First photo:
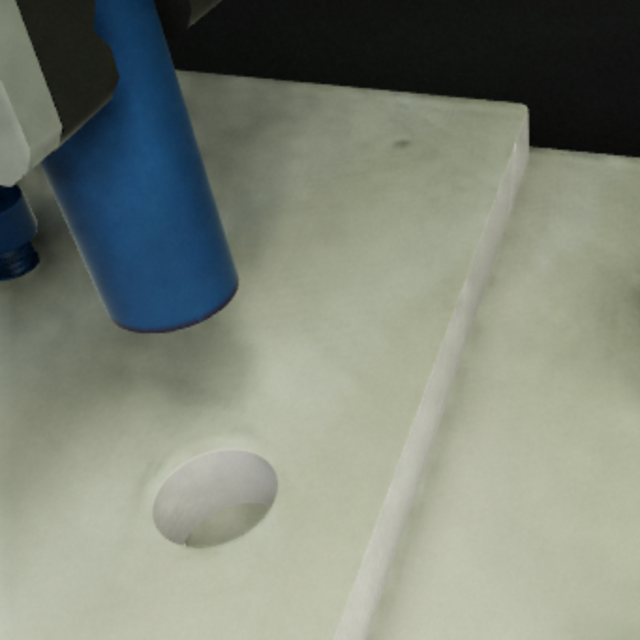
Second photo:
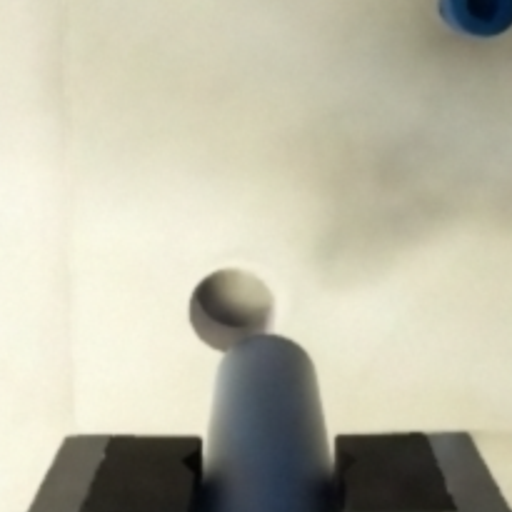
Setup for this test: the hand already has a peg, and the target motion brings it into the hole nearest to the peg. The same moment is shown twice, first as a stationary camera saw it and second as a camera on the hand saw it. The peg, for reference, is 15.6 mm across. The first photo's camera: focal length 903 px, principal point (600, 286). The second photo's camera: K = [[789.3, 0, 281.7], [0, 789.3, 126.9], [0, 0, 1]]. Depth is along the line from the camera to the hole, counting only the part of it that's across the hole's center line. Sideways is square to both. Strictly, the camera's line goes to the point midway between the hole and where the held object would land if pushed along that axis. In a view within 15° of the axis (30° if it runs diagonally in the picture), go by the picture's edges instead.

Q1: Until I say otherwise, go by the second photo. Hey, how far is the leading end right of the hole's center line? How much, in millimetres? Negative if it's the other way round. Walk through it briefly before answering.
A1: Leading end at (266, 382), hole at (232, 310)
Gap along the axis ≈ 32.9 mm
Pushed straight in, it lands at (267, 309)
Its miss has a component of 34.8 px right
Scale that way ≈ 5.17 px/mm
Offset = 34.8 / 5.17 = 6.7 mm
=> +6.7
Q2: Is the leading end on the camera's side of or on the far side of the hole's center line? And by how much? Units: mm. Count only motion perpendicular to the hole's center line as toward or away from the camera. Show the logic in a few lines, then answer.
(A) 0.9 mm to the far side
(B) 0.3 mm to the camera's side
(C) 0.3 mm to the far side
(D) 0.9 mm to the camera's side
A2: The second photo: leading end at (266, 382), hole at (232, 310)
The first photo: leading end at (174, 294), hole at (215, 495)
Let g be the gap along the axis, d the offset away from the second photo's camera, and s the offset to the right in the second photo
s ≈ 6.7 mm
In the second photo it looks 9.8 mm out along the axis: 0.34 g + 0.94 d - 0.06 s = 9.8
In the first photo it looks 25.3 mm out along the axis: 0.65 g - 0.54 d + 0.54 s = 25.3
Solving: g = 32.6 mm, d = -0.9 mm
=> D
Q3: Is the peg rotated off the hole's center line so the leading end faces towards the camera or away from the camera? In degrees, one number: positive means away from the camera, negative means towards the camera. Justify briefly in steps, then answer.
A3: If it were straight, the peg would be seen about 24° from end-on
It's seen about 23° from end-on
Its back end leans 24 - 23 = 1° towards the camera, so its leading end points away from the camera
=> +1
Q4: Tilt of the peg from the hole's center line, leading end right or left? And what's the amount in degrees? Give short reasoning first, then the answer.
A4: Leading end at (266, 382)
30 mm back along its center line: (267, 490)
If it were straight, that would be at (263, 495)
The difference has a component of 4.0 px right
At about 8.75 px/mm, that's 4.0 / 8.75 = 0.5 mm
Its back end leans asin(0.5 / 30) = 1° that way, so its leading end points left
=> left, 1°
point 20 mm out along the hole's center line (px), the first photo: (178, 402)
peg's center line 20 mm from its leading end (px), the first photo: (123, 158)
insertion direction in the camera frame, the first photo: [-0.04, 0.75, 0.66]
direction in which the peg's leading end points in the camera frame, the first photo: [-0.02, 0.77, 0.64]
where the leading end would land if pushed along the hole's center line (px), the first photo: (234, 457)
